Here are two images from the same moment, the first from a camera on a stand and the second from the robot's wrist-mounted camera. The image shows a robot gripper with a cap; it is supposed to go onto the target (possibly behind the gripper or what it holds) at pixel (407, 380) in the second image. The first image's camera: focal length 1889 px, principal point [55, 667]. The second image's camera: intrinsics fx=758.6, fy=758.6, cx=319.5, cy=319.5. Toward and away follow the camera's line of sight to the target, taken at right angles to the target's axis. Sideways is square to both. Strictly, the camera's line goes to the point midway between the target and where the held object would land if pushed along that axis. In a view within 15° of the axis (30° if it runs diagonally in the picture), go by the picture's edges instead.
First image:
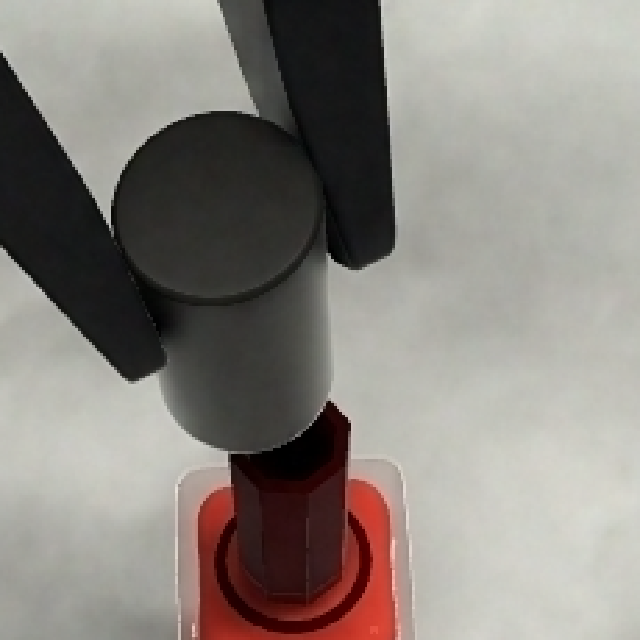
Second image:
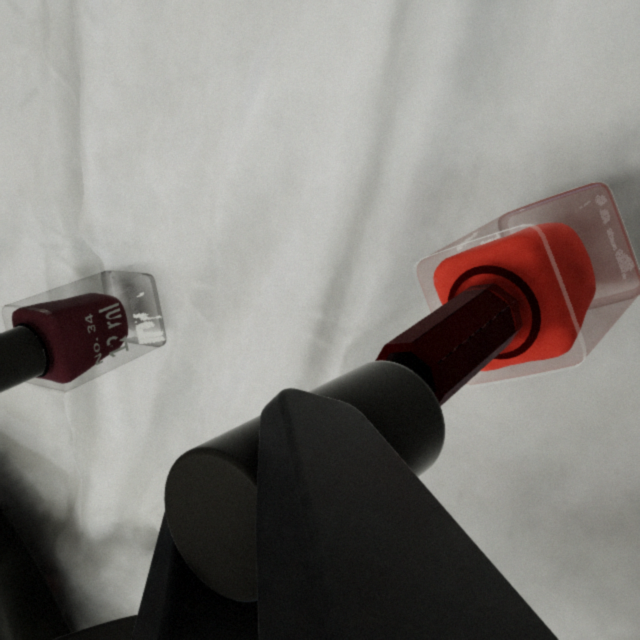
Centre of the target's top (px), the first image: [289, 439]
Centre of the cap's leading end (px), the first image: [246, 371]
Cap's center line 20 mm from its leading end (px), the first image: [230, 283]
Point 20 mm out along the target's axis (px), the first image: [286, 342]
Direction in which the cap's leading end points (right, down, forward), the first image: [0.17, 0.23, 0.96]
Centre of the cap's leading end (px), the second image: [390, 418]
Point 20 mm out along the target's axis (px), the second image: [334, 437]
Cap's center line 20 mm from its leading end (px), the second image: [304, 473]
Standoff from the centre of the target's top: 12.2 mm
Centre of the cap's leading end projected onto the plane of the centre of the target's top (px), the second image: [432, 384]
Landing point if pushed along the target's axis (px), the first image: [250, 428]
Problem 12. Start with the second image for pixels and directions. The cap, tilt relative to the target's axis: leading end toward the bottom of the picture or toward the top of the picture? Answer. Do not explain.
Down
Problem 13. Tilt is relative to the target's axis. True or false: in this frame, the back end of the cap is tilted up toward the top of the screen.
True
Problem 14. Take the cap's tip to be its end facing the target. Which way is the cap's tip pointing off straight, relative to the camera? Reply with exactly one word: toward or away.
away
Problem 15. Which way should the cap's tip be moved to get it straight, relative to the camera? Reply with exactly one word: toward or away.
toward
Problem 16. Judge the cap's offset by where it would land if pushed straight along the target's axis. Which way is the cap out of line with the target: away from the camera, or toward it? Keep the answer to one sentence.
It is out of line toward the camera.
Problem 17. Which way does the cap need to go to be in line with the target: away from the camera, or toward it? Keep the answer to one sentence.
It needs to go away from the camera.
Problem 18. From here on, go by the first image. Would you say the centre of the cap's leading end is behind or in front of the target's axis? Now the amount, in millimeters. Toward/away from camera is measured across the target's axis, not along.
1.5 mm behind
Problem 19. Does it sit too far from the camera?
Yes.
